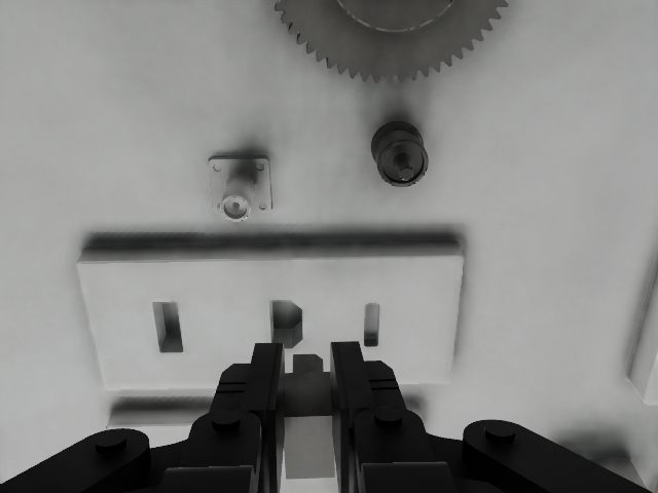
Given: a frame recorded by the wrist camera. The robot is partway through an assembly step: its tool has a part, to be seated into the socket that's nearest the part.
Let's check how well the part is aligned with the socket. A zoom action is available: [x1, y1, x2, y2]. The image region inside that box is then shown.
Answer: [210, 233, 470, 493]
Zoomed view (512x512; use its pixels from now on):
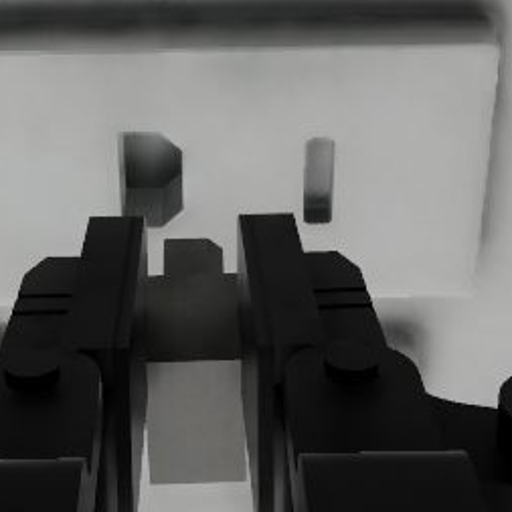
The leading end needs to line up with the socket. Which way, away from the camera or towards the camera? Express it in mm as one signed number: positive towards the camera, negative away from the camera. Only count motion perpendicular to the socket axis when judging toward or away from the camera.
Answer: -2.1
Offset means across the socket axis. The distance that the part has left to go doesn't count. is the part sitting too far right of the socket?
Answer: yes
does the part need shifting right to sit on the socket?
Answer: no
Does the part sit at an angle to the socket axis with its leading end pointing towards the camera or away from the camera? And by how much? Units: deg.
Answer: 1 degree towards
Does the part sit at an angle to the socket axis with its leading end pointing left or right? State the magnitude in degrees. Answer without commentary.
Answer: 0 degrees
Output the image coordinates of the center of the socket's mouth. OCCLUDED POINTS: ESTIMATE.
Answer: (151, 181)
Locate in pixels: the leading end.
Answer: (195, 284)
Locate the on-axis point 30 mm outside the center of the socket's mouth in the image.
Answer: (144, 305)
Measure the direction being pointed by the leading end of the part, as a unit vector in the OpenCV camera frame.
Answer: [-0.03, -0.49, 0.87]
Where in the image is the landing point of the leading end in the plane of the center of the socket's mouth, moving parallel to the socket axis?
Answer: (195, 171)
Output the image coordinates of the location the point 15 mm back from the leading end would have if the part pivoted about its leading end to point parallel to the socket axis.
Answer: (194, 359)
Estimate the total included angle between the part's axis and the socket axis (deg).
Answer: 1
